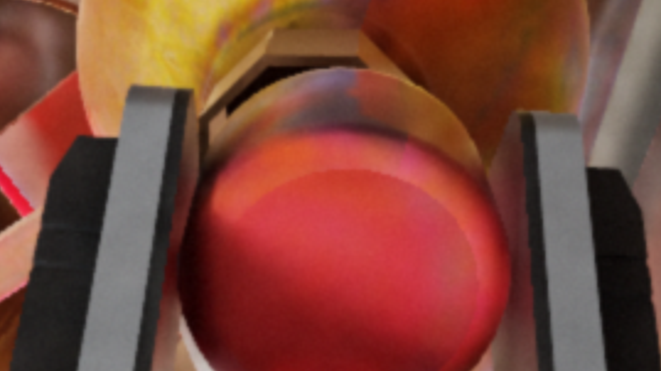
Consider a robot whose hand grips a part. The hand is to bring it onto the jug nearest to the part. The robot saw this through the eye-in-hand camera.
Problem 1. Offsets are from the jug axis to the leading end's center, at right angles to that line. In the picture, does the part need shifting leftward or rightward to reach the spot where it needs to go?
It needs shifting leftward.
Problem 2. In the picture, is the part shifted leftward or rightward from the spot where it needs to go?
It's shifted rightward.
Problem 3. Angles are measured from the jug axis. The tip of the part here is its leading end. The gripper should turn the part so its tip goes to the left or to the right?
So the tip goes to the right.
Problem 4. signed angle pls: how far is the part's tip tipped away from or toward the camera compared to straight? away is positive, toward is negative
-4°
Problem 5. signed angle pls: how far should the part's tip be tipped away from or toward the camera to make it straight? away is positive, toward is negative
+4°
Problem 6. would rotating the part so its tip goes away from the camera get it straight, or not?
yes
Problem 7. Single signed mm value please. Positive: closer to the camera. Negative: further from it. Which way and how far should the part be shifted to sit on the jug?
3.0
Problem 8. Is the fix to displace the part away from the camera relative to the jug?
No
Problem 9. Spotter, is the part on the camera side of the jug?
No
